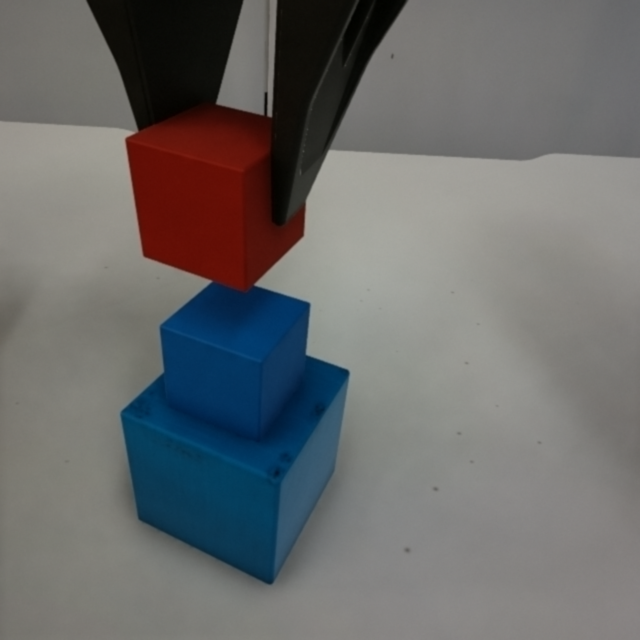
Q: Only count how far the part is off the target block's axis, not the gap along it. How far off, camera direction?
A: 1.9 mm too far from the camera.

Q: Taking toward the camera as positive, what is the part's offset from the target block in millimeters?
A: -1.9 mm

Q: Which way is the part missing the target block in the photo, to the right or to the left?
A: It's missing it to the left.

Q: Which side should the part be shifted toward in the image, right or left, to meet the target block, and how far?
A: Right, 2.8 mm

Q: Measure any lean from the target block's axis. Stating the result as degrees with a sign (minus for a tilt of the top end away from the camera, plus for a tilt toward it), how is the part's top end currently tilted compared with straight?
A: +3.6°

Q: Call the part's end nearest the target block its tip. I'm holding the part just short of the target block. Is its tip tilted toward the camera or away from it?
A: Away from the camera.

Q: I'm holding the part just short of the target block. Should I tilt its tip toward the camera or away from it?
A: Toward the camera.

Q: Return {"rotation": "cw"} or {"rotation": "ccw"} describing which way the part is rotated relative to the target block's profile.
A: {"rotation": "cw"}

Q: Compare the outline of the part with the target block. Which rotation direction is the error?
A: Clockwise

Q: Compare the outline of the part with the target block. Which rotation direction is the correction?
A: Counterclockwise

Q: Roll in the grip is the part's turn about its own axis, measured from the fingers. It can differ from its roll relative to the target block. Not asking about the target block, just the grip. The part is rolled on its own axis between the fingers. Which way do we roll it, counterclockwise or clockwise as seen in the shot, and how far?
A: Counterclockwise, 1.7°

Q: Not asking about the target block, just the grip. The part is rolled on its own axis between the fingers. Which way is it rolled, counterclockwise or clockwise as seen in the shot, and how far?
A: Clockwise, 1.7°

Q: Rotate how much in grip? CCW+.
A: +1.7°
